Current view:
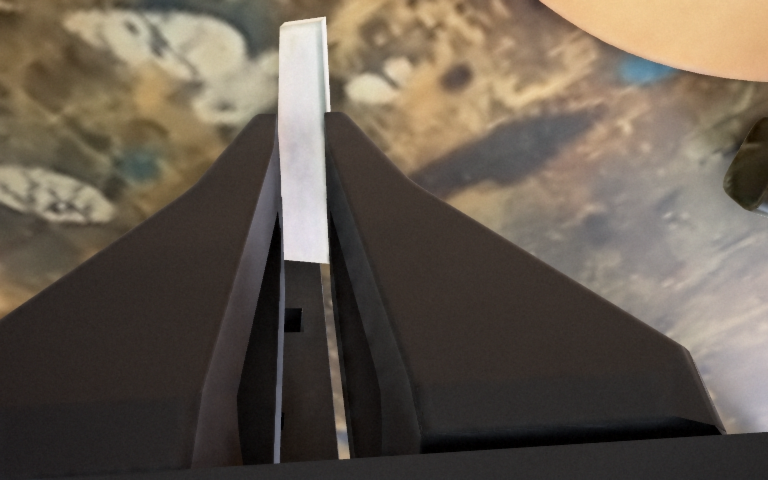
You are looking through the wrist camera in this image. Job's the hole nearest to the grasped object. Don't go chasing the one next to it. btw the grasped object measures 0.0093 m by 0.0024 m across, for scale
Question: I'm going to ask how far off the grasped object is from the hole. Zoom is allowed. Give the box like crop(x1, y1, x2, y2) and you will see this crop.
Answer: crop(80, 50, 480, 450)
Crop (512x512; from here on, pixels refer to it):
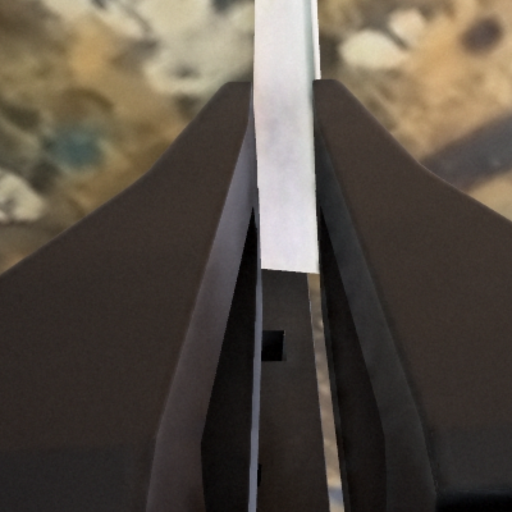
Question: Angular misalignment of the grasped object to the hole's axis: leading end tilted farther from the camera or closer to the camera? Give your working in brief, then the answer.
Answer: Leading end at (290, 267)
30 mm back along its center line: (285, 28)
If it were straight, that would be at (308, 58)
The difference has a component of 34.4 px farther from the camera
At about 5.19 px/mm, that's 34.4 / 5.19 = 6.6 mm
Its tail end leans asin(6.6 / 30) = 13° that way, so its leading end points closer to the camera
So: Closer
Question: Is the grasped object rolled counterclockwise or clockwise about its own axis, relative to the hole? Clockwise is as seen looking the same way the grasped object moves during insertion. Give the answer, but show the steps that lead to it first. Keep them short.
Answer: Across its leading end, its midline runs from (253, 262) to (327, 271)
Matched to the hole, that would run from (251, 268) to (328, 265)
So it's rolled about 19° clockwise
So: Clockwise
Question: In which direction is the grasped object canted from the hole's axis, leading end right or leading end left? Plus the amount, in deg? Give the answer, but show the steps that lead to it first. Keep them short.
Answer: Leading end at (290, 267)
30 mm back along its center line: (285, 28)
If it were straight, that would be at (308, 58)
The difference has a component of 23.7 px left
At about 9.52 px/mm, that's 23.7 / 9.52 = 2.5 mm
Its tail end leans asin(2.5 / 30) = 5° that way, so its leading end points right
So: 5° right
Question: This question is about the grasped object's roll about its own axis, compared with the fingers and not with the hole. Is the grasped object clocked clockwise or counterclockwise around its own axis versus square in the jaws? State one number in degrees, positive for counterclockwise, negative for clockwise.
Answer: -16
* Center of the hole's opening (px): (238, 346)
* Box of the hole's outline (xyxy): [189, 330, 286, 362]
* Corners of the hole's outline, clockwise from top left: (190, 331), (284, 330), (286, 361), (189, 362)
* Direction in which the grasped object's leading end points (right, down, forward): [-0.03, 0.87, 0.50]
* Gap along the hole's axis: 15.1 mm
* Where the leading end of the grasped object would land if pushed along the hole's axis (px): (283, 350)
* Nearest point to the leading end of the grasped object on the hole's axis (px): (241, 262)
